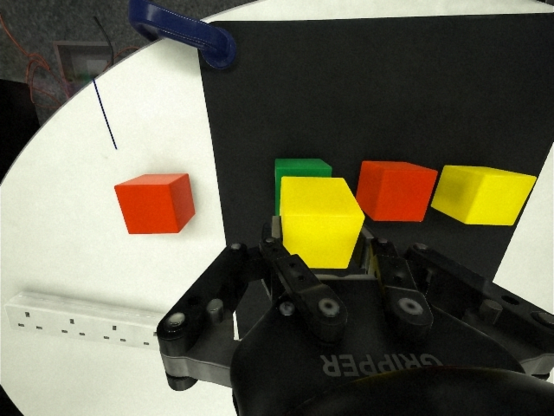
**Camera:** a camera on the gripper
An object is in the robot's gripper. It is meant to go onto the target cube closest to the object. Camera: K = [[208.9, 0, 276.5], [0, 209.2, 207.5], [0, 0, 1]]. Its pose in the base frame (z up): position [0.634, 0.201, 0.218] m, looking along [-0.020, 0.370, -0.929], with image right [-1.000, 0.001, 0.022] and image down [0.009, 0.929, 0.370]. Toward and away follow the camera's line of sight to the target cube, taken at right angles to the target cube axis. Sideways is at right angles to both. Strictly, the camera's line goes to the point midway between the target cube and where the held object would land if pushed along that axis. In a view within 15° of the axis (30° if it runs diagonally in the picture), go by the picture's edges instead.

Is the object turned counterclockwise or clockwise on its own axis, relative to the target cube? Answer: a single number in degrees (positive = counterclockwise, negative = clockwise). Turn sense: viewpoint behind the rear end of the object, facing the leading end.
-1
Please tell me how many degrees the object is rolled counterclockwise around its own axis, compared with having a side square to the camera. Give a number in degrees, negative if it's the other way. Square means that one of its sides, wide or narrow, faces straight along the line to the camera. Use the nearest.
-18
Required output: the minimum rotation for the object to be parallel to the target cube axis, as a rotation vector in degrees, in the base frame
[14, -1, 0]
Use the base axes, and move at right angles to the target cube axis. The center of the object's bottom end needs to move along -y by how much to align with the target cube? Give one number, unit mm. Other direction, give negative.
+2.7
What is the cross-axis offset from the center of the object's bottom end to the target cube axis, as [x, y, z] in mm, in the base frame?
[3.5, -2.7, 0.0]
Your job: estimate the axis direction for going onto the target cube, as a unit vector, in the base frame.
[0.00, 0.00, -1.00]
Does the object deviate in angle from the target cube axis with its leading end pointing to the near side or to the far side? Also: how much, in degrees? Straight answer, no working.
near side, 13°
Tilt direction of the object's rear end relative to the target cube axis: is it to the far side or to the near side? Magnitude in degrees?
far side, 13°
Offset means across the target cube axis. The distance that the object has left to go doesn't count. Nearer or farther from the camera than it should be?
farther
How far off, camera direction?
4.0 mm too far from the camera.
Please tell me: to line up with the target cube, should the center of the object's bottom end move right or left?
left
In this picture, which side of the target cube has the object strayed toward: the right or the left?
It has strayed toward the right.
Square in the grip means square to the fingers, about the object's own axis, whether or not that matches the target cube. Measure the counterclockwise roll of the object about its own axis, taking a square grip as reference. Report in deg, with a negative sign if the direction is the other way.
-1
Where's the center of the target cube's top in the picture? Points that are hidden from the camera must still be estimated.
(302, 194)
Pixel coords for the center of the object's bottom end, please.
(309, 202)
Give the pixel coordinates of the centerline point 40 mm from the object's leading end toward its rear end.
(316, 234)
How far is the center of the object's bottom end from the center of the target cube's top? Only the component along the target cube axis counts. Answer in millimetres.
Can't tell exactly from this far: probably 8 to 28 mm. A closer look would help.
